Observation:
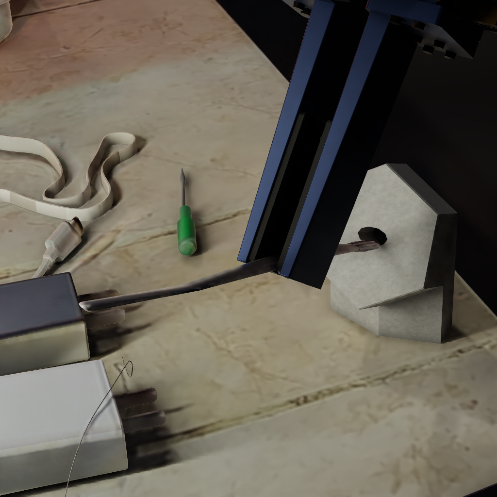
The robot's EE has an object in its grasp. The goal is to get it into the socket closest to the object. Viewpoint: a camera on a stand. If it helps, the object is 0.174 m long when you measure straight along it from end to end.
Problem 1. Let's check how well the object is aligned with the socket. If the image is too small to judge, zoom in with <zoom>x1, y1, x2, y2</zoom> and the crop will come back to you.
<zoom>320, 200, 420, 300</zoom>
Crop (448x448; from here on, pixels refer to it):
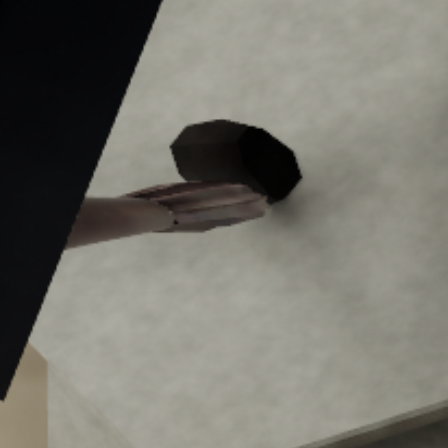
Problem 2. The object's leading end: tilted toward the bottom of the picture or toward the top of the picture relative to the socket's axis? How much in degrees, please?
Up, 3 deg
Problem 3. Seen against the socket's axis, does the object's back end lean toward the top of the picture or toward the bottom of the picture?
Down
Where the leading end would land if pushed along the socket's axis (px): (245, 196)
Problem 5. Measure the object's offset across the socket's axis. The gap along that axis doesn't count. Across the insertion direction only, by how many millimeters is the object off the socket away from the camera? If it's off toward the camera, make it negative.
-0.8 mm
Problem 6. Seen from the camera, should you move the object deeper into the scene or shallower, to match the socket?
Deeper
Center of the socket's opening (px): (234, 166)
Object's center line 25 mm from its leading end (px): (101, 227)
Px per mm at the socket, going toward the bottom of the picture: 12.3
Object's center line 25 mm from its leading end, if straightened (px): (106, 209)
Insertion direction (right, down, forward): [0.49, -0.04, 0.87]
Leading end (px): (240, 197)
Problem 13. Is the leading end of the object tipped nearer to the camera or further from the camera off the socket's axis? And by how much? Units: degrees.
Nearer, 1 deg
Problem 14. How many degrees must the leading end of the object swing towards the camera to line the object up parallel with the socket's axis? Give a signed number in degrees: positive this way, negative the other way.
-1
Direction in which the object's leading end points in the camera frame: [0.51, -0.10, 0.86]
